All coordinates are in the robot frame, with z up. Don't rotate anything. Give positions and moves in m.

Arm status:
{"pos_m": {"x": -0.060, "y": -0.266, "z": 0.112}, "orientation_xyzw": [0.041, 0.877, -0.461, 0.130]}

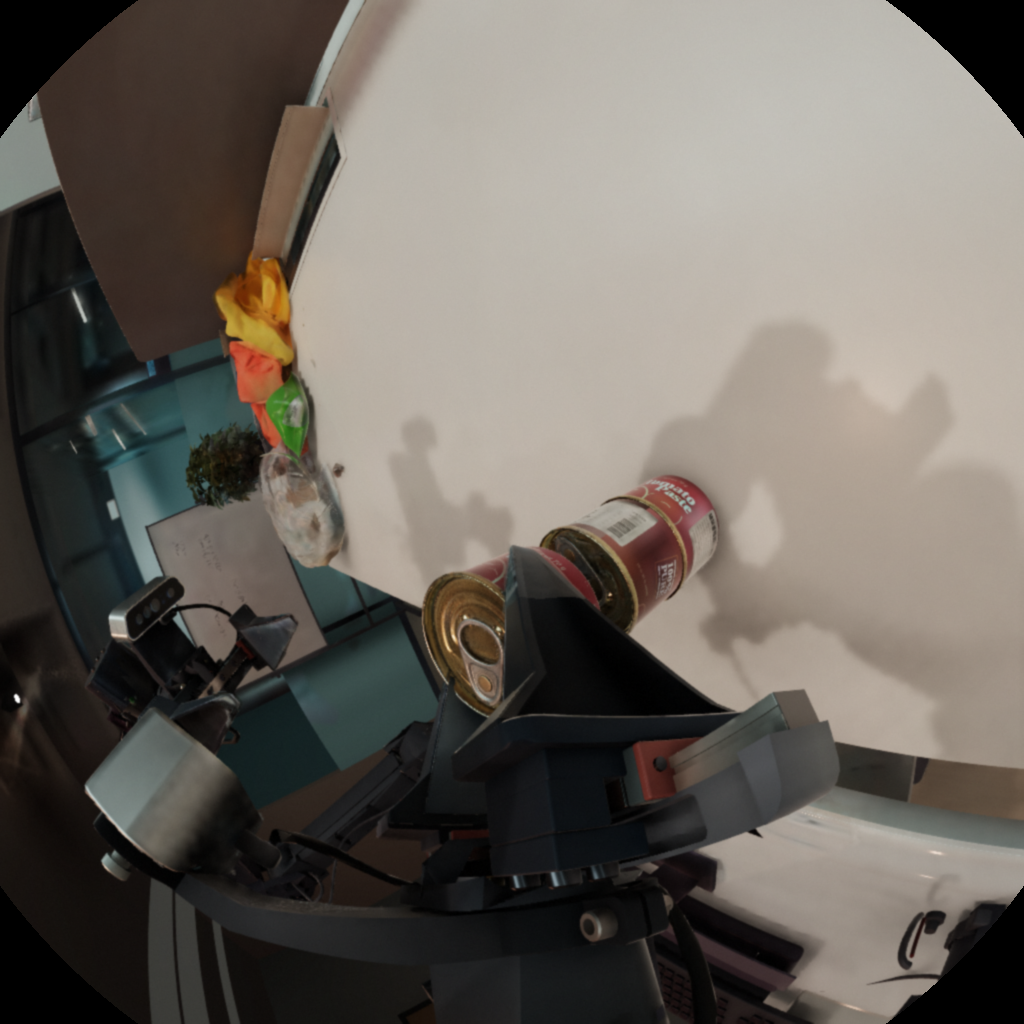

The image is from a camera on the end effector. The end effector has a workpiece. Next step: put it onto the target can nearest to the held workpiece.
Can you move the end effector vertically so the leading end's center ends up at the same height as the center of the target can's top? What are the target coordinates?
{"x": -0.060, "y": -0.266, "z": 0.092}

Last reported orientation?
[0.041, 0.877, -0.461, 0.130]

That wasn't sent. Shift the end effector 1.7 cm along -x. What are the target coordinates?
{"x": -0.077, "y": -0.266, "z": 0.112}
